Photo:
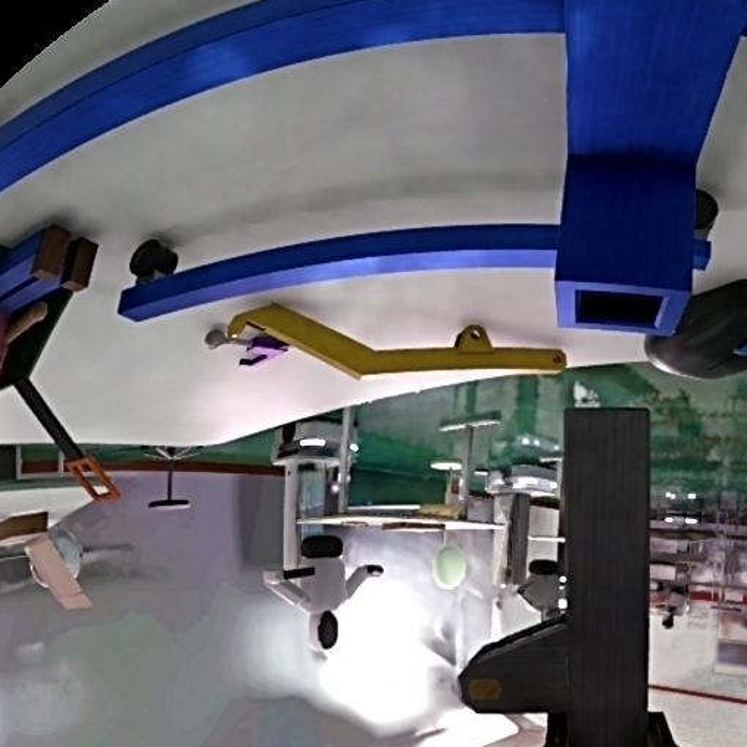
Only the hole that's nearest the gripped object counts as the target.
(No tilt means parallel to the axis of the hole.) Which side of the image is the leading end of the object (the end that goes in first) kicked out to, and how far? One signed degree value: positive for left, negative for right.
4°
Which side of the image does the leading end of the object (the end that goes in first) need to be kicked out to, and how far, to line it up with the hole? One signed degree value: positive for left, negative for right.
-4°
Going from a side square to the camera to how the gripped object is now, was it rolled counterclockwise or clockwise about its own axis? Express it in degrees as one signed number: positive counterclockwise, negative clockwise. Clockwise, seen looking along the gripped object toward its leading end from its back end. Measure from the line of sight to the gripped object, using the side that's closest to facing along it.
-3
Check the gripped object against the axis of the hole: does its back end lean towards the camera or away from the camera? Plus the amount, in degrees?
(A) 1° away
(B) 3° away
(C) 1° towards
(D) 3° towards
B
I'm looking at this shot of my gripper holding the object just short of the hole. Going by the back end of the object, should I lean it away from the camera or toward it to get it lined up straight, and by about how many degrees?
Toward the camera, 3°
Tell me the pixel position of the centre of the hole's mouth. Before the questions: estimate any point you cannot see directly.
(619, 309)
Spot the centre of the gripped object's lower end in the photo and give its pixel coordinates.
(605, 414)
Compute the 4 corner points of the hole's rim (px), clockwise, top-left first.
(577, 290), (666, 297), (655, 328), (577, 322)
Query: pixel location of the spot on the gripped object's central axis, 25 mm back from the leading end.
(605, 512)
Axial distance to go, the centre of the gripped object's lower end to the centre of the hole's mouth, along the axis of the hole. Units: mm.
30 mm
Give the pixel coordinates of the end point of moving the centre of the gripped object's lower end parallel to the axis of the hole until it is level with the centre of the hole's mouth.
(612, 306)
